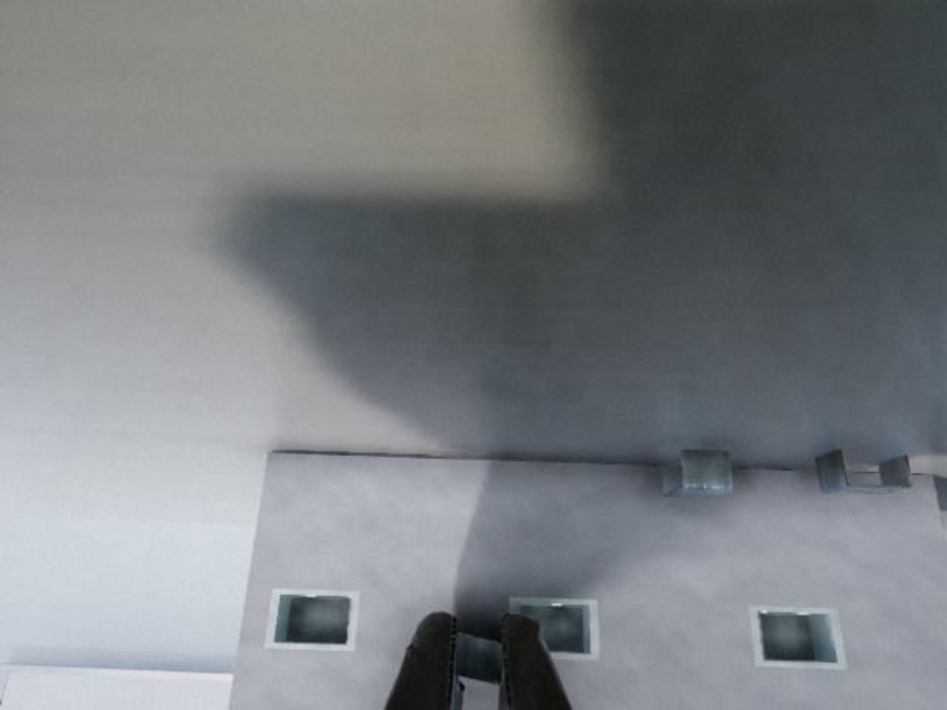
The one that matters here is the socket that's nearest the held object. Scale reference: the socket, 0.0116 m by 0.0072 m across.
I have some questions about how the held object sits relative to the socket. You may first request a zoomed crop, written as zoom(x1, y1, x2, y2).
zoom(320, 300, 730, 710)
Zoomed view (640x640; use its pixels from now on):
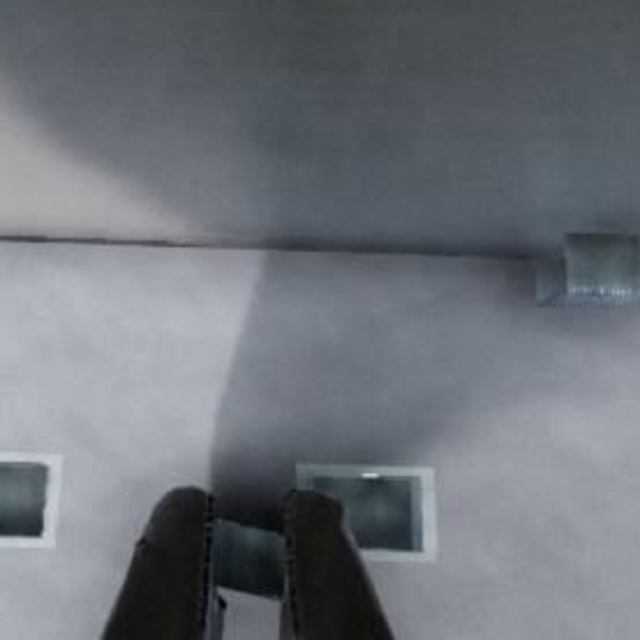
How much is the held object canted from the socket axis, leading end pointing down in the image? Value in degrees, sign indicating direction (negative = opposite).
0
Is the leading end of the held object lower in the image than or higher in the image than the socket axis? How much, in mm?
4.3 mm lower
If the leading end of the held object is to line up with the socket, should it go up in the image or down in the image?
up
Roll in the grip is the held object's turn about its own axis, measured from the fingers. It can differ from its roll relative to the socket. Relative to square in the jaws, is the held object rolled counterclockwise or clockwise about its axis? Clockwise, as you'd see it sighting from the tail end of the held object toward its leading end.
clockwise
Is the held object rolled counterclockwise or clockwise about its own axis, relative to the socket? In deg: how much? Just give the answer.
10 degrees clockwise
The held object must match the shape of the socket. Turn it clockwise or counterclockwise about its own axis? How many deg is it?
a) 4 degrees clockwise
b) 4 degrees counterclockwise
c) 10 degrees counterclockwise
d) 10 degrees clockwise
c
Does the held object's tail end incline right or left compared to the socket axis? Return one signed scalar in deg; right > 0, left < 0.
0
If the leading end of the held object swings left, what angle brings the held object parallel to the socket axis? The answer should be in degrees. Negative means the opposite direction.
0
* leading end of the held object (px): [244, 558]
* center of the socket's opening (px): [365, 512]
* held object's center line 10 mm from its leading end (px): [245, 562]
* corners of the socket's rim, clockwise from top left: [309, 472], [421, 476], [423, 553], [308, 548]
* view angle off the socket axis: 6 degrees
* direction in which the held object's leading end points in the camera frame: [-0.01, 0.38, 0.92]
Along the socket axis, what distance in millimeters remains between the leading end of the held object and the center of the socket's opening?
Can't tell exactly when looking along the axis: about 0 to 5 mm. A look from the side would help.
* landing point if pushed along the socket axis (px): [244, 558]
